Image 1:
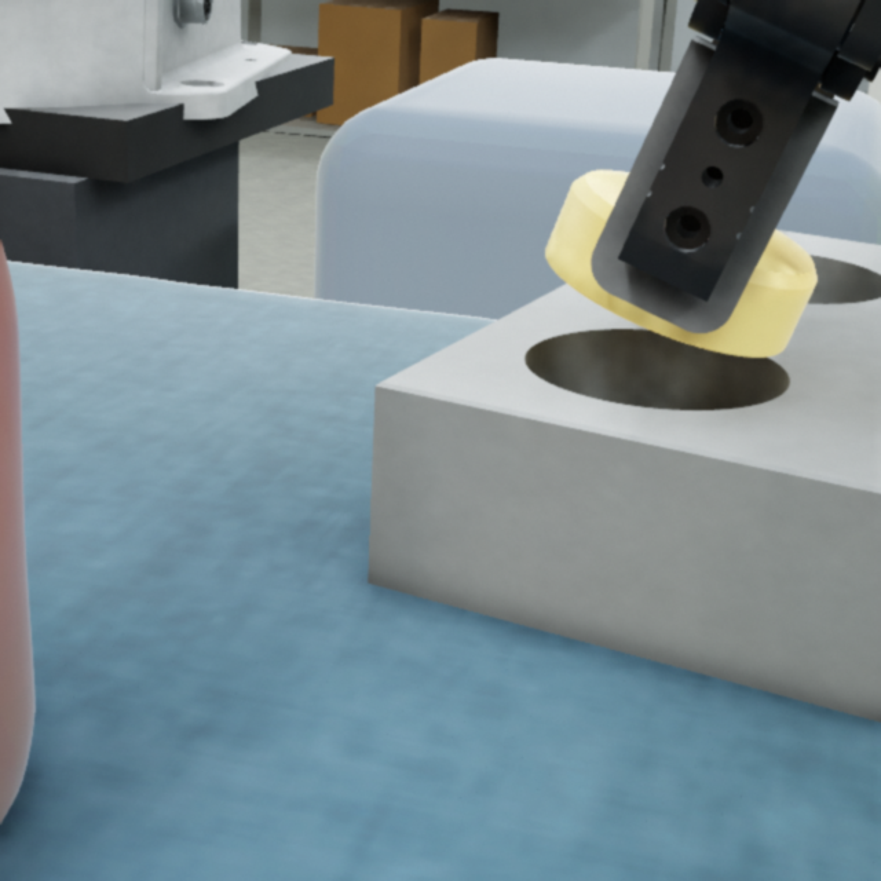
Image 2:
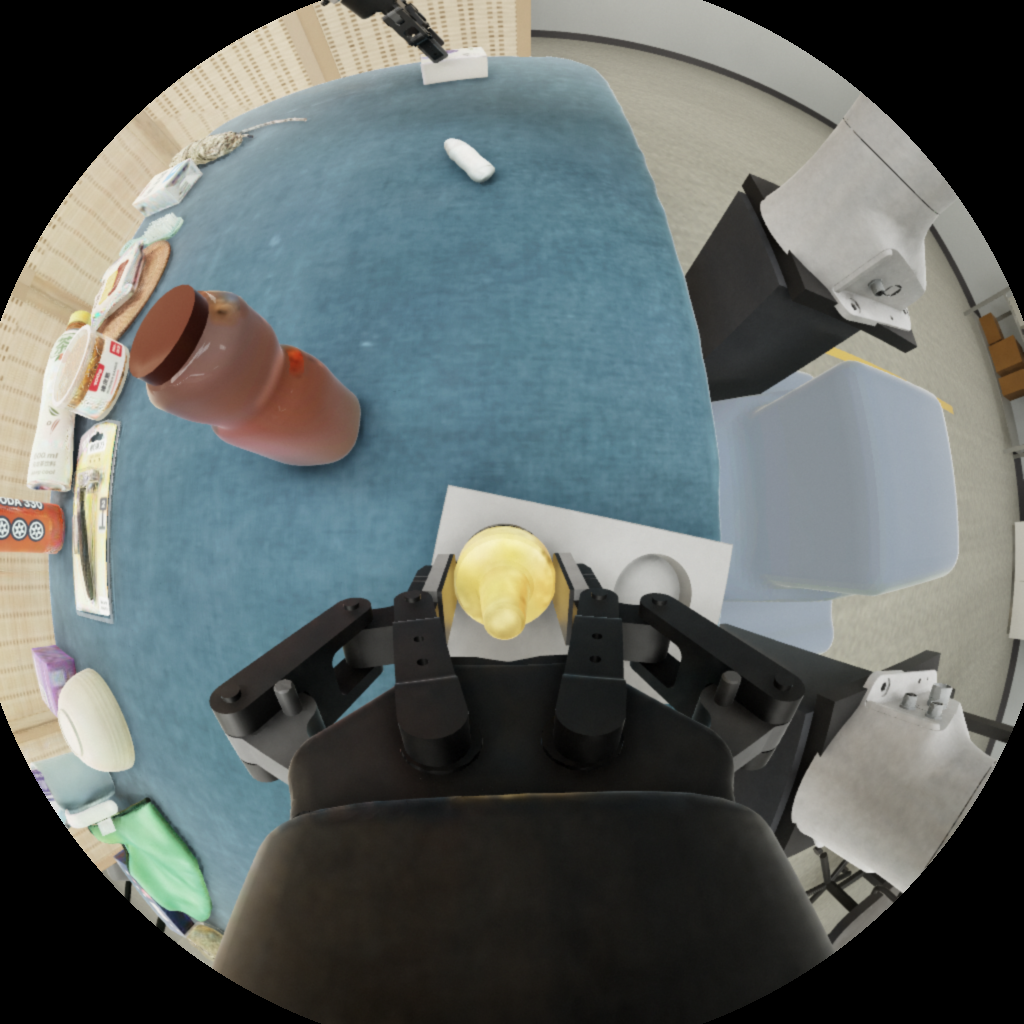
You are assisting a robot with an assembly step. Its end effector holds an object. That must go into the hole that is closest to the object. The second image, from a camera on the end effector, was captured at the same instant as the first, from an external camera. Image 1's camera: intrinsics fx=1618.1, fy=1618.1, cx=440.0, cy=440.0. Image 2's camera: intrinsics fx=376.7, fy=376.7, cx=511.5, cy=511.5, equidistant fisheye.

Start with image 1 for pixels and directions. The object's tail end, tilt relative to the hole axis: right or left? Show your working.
Leading end at [664, 299]
10 mm back along its center line: [687, 243]
If it were straight, that would be at [670, 239]
The difference has a component of 16.7 px right
At about 6.31 px/mm, that's 16.7 / 6.31 = 2.6 mm
Its tail end leans asin(2.6 / 10) = 15° that way, so its leading end points left
So: Right
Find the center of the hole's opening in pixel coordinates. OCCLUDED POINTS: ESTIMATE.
[656, 366]
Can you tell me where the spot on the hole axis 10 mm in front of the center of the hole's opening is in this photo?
[662, 308]
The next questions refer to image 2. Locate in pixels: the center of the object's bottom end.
[504, 572]
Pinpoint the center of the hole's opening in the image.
[503, 570]
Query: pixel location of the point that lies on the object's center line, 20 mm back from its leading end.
[504, 589]
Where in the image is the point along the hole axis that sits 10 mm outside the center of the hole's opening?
[503, 571]
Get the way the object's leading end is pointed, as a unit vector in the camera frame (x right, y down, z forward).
[-0.02, -0.18, 0.98]
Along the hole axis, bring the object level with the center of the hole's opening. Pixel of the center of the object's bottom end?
[504, 570]
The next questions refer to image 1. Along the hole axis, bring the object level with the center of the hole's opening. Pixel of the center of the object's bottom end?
[657, 366]
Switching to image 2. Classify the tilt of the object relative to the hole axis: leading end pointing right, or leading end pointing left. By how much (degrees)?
1° left
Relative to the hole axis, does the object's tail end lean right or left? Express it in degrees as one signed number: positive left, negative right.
-1
